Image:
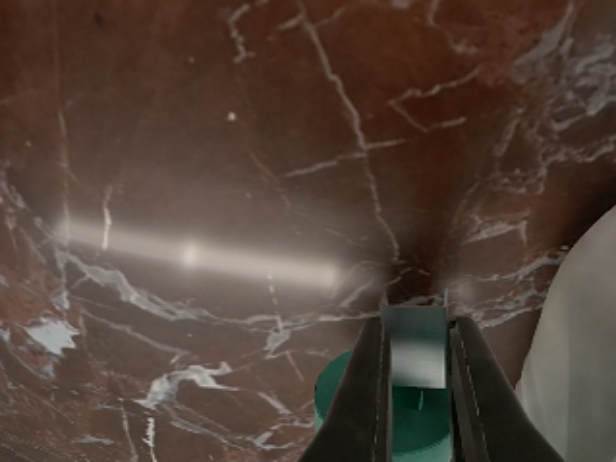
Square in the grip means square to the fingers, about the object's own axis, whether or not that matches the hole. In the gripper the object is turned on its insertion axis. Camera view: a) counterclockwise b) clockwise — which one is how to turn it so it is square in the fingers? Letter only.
a
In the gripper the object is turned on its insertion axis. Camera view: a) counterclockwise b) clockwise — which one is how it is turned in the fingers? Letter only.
b
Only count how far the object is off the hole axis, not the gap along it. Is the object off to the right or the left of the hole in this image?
The right
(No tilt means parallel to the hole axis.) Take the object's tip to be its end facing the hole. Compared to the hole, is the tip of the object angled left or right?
Right.
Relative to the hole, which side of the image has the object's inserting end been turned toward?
Right
